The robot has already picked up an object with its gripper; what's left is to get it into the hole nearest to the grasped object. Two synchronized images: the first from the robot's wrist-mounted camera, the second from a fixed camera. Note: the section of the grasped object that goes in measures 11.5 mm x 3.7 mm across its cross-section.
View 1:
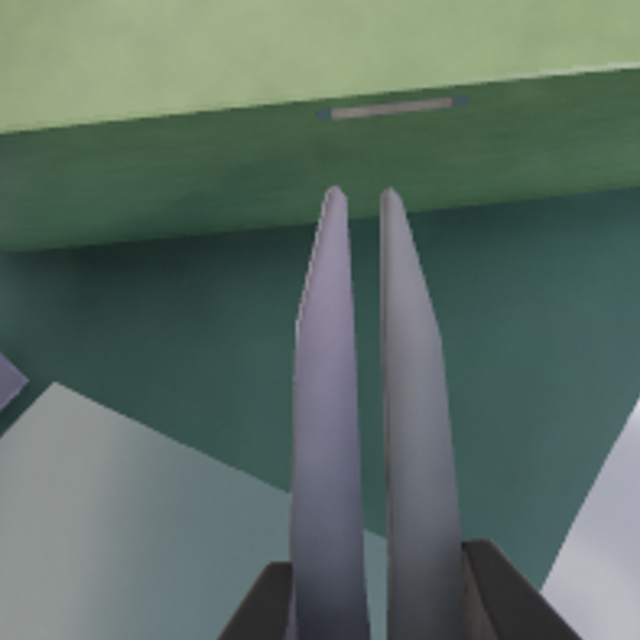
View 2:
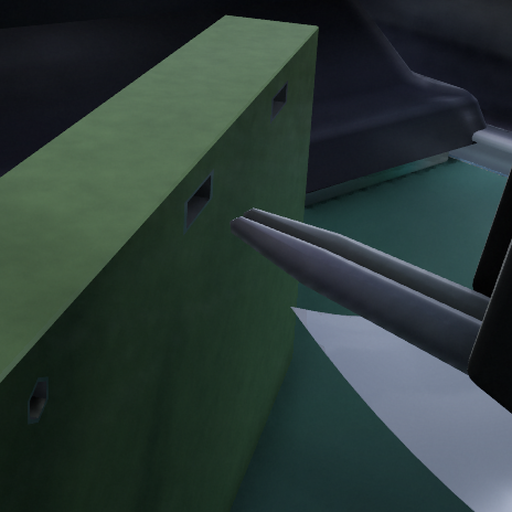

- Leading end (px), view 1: x=361, y=183
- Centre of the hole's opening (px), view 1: x=393, y=108
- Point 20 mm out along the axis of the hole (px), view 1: x=417, y=312
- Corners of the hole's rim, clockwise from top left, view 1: x=331, y=109, x=457, y=96, x=452, y=107, x=331, y=119
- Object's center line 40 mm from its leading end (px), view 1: x=375, y=558
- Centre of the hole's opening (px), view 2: x=199, y=200
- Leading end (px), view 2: x=235, y=216
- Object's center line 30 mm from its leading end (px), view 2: x=414, y=302
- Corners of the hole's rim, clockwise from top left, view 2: x=211, y=174, x=209, y=198, x=186, y=228, x=187, y=202
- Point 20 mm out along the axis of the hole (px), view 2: x=322, y=219
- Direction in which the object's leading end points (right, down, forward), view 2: [-0.90, -0.41, 0.15]
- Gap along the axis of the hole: 7 mm
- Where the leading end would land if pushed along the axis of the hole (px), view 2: x=191, y=209
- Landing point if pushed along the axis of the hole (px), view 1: x=354, y=112
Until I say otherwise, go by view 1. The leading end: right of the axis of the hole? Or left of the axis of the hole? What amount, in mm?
Left, 4 mm
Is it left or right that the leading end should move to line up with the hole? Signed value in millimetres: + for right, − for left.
4
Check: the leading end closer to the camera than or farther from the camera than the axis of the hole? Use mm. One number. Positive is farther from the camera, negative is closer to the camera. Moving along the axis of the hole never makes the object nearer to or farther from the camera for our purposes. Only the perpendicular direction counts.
0
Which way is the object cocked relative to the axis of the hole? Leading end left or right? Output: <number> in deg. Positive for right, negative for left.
5
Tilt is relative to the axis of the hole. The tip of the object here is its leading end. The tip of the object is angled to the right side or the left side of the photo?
It is angled to the right side.
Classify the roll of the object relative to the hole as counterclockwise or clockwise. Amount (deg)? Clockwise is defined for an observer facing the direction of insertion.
Clockwise, 6°
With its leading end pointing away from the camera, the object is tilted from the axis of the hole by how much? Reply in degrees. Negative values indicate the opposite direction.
-16
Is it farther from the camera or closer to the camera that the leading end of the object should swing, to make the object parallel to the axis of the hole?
Farther
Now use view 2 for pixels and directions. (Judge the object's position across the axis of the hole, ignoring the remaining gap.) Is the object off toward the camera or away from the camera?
toward the camera
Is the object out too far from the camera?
No
